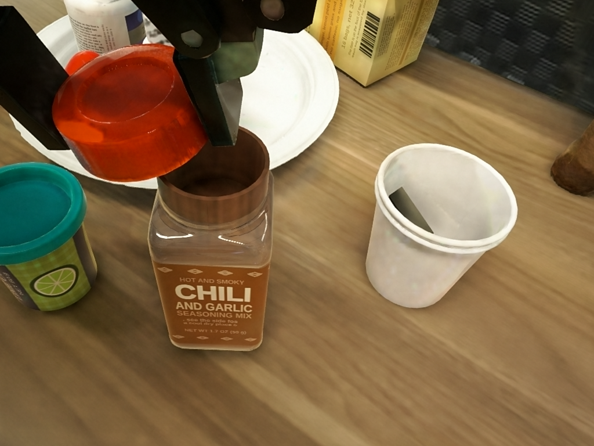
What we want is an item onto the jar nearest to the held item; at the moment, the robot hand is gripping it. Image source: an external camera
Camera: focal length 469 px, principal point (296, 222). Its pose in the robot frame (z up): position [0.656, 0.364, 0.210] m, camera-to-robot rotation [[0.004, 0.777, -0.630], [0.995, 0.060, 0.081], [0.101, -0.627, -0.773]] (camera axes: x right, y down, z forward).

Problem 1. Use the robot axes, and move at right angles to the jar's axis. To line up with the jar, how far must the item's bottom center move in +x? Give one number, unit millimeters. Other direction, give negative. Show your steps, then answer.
Move right ≈ 19.5 mm, along [-0.23, 0.97, 0.00]
Move away from the camera ≈ -6.8 mm, along [-0.97, -0.23, 0.00]
x: 19.5 × -0.23 + -6.8 × -0.97 = 2.1 mm
Answer: 2.1

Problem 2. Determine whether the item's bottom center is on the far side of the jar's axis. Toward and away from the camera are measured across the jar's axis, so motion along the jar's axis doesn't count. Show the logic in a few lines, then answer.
Bottom at (145, 127), jar at (213, 157)
Gap along the axis ≈ 8.5 mm
Pushed straight on, it lands at (149, 148)
Its miss has a component of 14.5 px away from the camera
Scale that way ≈ 2.13 px/mm
Offset = 14.5 / 2.13 = 6.8 mm
Answer: Yes

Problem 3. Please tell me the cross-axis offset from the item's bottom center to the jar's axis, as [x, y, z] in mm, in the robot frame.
[2.2, 20.5, 0.0]

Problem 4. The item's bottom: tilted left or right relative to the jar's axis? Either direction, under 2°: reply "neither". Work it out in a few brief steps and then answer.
Bottom at (145, 127)
10 mm back along its center line: (132, 102)
If it were straight, that would be at (140, 101)
The difference has a component of 8.1 px left
At about 3.58 px/mm, that's 8.1 / 3.58 = 2.3 mm
Its rear end leans asin(2.3 / 10) = 13° that way, so its bottom points right
Answer: Right

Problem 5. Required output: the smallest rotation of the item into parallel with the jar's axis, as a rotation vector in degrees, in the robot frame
[-13, -4, 0]

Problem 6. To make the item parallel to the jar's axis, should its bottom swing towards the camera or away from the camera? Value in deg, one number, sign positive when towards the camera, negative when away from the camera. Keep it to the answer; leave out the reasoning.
1
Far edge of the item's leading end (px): (142, 83)
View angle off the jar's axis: 47°
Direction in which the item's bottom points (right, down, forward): [0.12, 0.57, 0.81]
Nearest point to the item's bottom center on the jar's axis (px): (212, 137)
